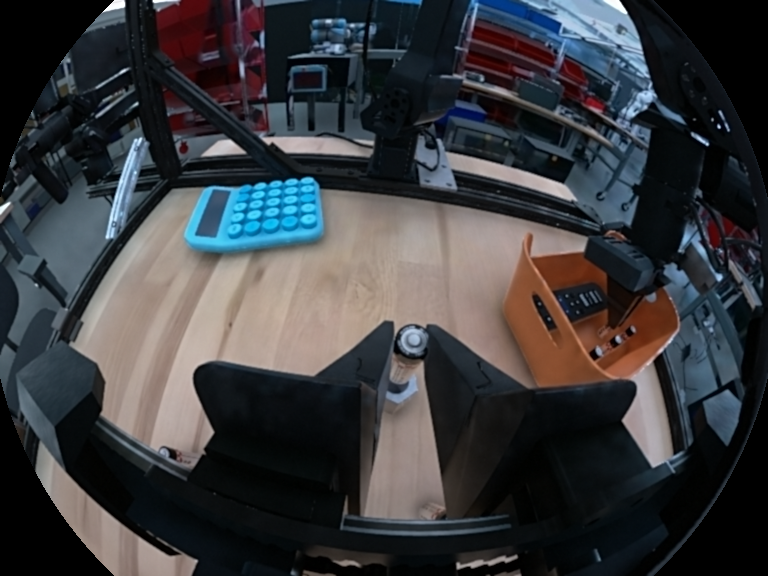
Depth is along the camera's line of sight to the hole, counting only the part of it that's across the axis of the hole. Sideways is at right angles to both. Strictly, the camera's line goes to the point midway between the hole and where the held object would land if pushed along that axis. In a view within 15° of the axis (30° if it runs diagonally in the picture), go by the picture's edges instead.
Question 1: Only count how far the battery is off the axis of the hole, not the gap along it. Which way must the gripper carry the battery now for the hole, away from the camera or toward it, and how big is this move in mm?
Away from the camera, 3 mm.
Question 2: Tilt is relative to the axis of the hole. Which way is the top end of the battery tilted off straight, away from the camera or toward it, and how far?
Toward the camera, 7 degrees
